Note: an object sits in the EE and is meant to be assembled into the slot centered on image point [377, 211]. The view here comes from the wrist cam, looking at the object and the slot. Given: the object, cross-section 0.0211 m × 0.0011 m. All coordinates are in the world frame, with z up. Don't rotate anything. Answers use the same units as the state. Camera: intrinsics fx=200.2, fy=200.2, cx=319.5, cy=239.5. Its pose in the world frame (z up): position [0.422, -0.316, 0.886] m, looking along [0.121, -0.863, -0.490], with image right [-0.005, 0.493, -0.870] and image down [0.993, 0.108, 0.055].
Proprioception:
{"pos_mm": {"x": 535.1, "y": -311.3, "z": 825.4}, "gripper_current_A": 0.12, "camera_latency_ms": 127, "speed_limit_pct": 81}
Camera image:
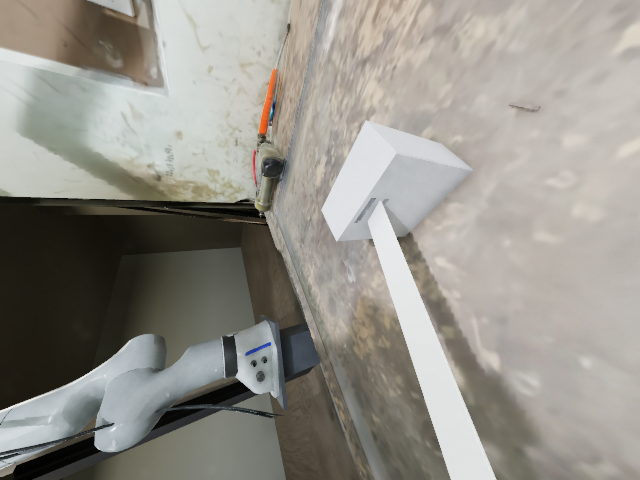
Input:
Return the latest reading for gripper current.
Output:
0.12 A
